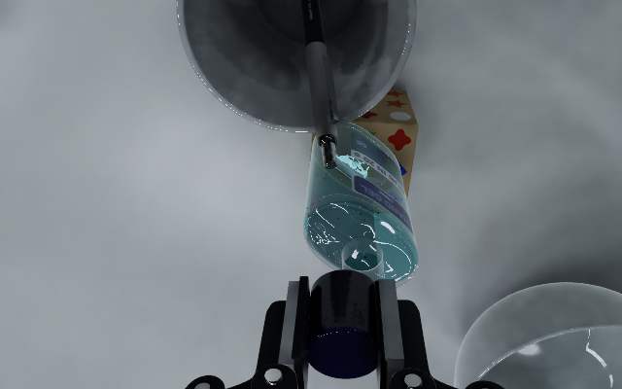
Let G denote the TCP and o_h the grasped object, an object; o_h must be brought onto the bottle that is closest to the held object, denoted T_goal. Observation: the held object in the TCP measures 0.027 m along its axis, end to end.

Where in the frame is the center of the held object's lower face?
(344, 294)
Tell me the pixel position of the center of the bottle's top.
(361, 254)
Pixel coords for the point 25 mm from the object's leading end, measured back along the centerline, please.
(344, 352)
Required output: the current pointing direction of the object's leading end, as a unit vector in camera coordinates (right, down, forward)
[0.06, -0.57, 0.82]
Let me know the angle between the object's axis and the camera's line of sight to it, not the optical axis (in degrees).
45°
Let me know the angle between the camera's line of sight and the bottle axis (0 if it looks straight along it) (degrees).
35°
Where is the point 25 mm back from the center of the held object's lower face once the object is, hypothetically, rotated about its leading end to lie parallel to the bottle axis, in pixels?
(344, 345)
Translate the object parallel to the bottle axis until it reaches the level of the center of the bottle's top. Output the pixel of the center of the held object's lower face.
(344, 262)
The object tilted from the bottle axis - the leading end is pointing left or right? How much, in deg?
right, 1°
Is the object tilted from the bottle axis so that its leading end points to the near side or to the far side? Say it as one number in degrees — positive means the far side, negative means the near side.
-6
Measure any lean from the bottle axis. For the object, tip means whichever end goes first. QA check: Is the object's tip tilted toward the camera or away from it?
The tip is tilted 6° toward the camera.
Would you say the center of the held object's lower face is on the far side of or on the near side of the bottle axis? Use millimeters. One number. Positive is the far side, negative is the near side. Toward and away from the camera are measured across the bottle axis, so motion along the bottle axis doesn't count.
3
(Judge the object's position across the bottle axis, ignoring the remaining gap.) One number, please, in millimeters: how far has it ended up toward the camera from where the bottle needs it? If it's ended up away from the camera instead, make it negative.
-3 mm
